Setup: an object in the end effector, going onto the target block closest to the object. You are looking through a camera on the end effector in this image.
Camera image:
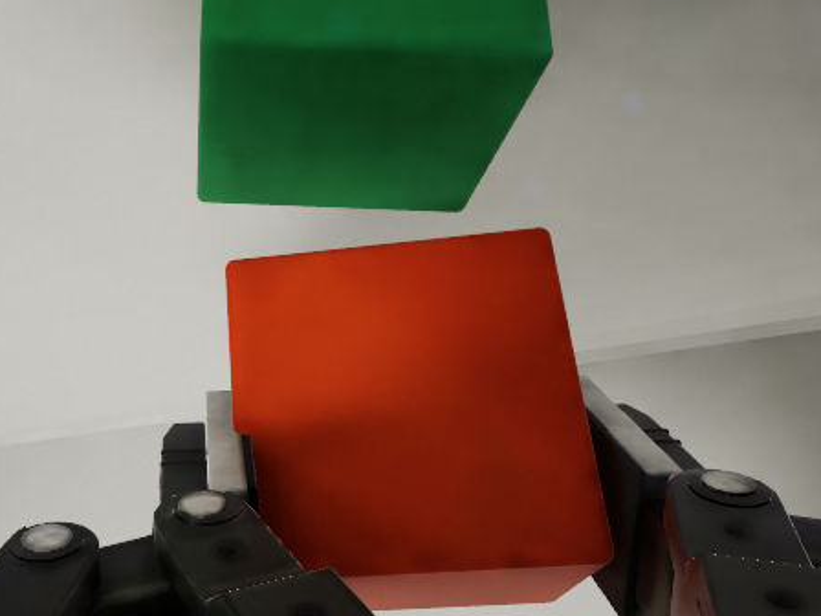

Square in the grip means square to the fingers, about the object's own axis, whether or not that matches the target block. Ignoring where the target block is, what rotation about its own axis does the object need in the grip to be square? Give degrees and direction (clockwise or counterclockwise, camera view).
8° clockwise

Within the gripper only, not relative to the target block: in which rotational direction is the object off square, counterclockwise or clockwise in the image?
Counterclockwise

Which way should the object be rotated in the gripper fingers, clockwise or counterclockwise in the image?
Clockwise

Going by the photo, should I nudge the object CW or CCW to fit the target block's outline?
Nudge it 11° CW.

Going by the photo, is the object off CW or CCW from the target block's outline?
It's off 11° CCW.

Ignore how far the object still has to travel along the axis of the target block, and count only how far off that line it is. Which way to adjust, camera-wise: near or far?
Near.

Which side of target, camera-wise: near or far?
Far.

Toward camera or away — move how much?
24 mm toward the camera.

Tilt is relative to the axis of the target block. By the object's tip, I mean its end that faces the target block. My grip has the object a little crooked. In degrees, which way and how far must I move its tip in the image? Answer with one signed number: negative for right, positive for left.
-5°

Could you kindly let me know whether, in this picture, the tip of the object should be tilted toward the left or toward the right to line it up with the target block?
The tip should be tilted toward the right.

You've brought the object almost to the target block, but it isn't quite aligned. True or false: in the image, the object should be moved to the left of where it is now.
True

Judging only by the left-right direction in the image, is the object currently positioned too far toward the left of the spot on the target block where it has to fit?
No

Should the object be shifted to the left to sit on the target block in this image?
Yes
